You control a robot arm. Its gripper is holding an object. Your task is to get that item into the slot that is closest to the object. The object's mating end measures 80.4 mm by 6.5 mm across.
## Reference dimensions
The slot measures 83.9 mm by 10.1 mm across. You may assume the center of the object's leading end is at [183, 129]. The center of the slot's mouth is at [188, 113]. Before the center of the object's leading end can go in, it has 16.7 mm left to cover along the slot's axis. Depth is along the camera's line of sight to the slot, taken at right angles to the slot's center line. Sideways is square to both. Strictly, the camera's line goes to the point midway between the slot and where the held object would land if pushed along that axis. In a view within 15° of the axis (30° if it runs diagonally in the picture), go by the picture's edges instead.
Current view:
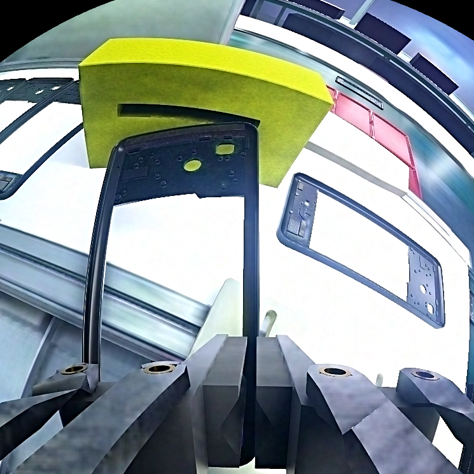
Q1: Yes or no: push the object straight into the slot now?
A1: No. Swing the object's rear end 3° left and 10° towards the camera, pivoting on its leading end. Turn it 19° clockwise, as seen from its rear end. Shift the object 1.8 mm towards the camera. Then push it straight in.
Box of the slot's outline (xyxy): [117, 103, 261, 132]
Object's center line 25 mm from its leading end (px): [178, 160]
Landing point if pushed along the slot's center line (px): [187, 116]
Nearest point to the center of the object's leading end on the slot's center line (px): [184, 127]
